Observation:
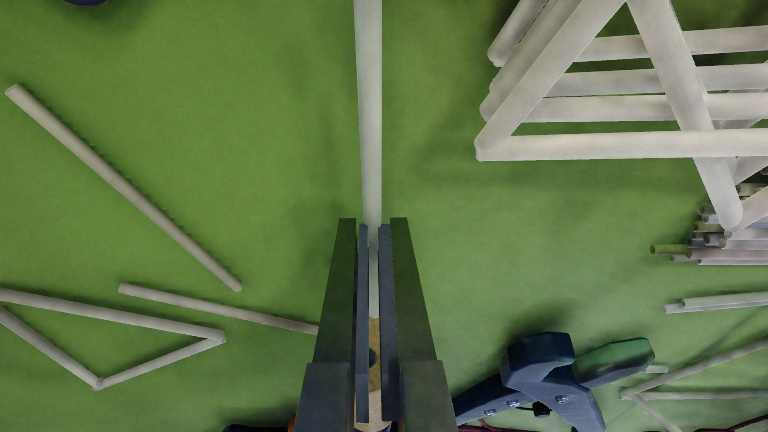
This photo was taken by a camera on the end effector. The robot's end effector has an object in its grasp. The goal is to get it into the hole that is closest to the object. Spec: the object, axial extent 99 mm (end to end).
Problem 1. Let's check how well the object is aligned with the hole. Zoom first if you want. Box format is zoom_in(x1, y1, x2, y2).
zoom_in(330, 240, 480, 390)
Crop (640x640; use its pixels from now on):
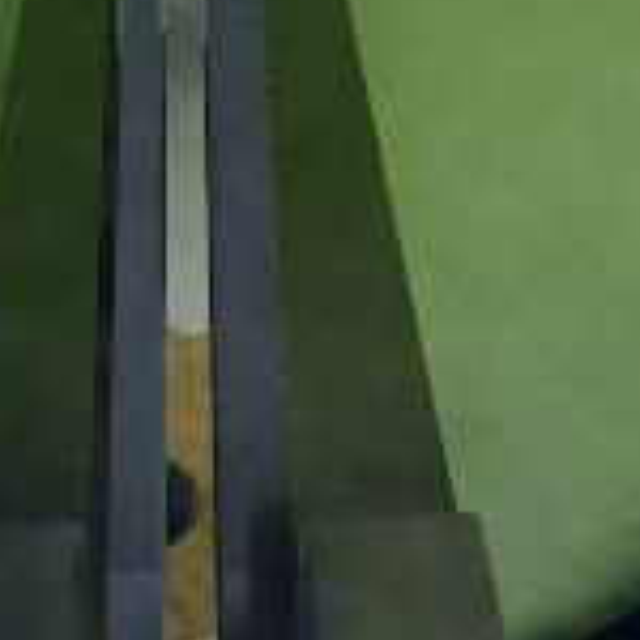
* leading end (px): [190, 313]
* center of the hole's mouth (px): [151, 503]
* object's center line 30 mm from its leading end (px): [185, 81]
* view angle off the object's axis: 28.0 deg
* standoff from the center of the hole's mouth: 18.2 mm
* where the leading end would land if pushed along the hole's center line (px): [197, 423]
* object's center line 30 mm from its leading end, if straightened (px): [174, 76]
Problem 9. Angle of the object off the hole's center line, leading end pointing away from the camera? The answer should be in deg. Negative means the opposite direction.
0.9
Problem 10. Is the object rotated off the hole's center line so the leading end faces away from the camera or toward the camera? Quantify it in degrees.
away, 0.9 deg
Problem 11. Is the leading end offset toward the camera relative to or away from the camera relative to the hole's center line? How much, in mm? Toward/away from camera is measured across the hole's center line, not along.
away, 6.4 mm
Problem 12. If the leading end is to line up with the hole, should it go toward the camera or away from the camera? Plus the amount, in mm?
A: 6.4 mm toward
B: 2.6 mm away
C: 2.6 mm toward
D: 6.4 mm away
A
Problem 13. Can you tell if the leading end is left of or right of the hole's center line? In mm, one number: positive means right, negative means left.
4.3
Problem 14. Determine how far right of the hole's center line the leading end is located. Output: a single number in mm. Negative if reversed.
4.3
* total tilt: 1.5 deg
